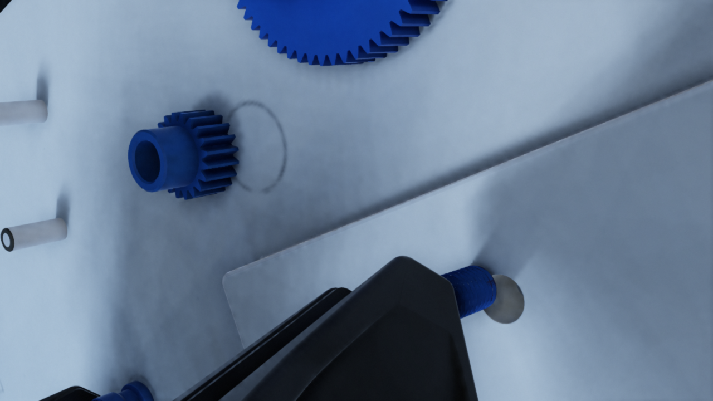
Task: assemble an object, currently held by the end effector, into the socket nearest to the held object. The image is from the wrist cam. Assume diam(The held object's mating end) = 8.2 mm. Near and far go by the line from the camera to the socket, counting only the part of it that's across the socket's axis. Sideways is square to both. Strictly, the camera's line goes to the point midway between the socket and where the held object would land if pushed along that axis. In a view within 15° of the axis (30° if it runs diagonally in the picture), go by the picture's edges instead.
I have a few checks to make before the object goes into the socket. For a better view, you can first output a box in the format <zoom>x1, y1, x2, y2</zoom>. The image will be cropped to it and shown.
<zoom>420, 230, 540, 350</zoom>
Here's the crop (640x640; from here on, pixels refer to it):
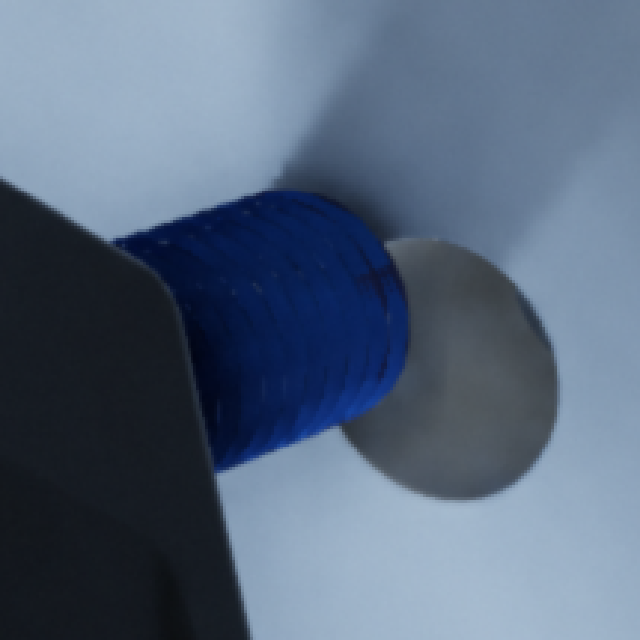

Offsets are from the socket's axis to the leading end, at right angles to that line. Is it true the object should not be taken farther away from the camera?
Yes

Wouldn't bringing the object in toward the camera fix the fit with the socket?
Yes

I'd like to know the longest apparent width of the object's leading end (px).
245 px

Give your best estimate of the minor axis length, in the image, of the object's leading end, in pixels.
200 px

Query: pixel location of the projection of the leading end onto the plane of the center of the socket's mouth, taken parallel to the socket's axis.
(335, 291)

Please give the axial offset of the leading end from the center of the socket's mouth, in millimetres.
2 mm

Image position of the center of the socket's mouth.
(434, 370)

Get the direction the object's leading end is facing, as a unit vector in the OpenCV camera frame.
[0.65, -0.11, 0.75]

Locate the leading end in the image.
(307, 305)

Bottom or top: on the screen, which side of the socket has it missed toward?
top

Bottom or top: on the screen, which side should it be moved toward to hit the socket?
bottom

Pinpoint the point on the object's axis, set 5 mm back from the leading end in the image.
(227, 334)

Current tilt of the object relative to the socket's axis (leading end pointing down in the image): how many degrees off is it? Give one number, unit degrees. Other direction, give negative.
3

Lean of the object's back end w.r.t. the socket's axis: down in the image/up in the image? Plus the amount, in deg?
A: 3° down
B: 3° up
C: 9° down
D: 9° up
B

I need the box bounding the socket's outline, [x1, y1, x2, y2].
[318, 241, 553, 499]

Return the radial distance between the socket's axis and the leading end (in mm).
4 mm
